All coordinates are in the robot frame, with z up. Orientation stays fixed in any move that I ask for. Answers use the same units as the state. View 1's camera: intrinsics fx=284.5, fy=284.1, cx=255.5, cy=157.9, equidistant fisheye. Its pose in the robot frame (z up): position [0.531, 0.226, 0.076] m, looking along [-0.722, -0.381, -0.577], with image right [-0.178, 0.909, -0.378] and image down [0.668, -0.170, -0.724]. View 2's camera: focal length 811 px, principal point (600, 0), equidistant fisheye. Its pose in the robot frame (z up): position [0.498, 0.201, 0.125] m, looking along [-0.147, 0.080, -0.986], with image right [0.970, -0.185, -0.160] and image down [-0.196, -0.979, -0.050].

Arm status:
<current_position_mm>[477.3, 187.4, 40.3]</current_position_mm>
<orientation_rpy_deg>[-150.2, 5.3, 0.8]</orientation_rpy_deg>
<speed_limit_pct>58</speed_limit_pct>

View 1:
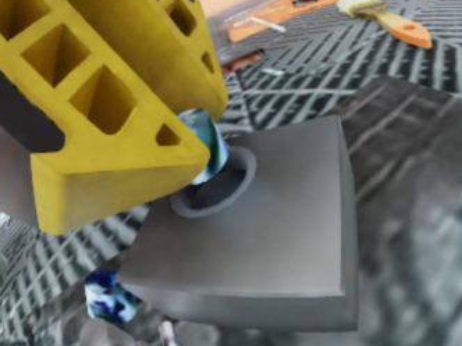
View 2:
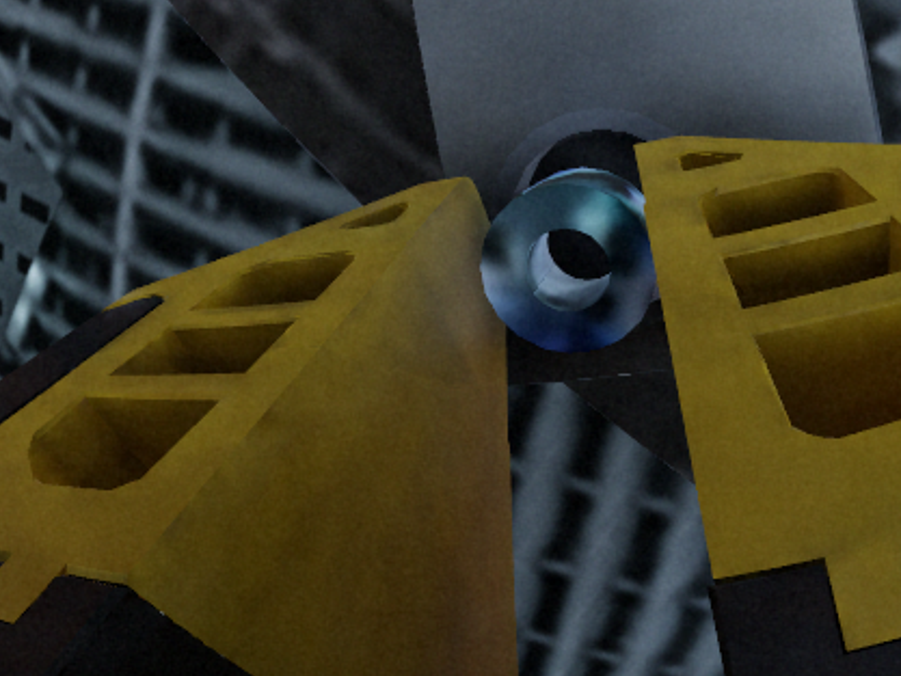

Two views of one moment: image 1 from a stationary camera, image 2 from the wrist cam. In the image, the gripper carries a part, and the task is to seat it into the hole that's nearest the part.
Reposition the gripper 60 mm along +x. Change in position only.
[60.0, 0.0, 0.0]
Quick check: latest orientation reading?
[-150.2, 5.3, 0.8]
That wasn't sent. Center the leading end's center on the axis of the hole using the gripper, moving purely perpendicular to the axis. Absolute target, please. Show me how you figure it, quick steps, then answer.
Now at [477.3, 187.4, 40.3]
Move by [1.5, 1.0, 0.0]
x: 477.3 + 1.5 = 478.8
y: 187.4 + 1.0 = 188.4
z: 40.3 + 0.0 = 40.3
=> [478.8, 188.4, 40.3]
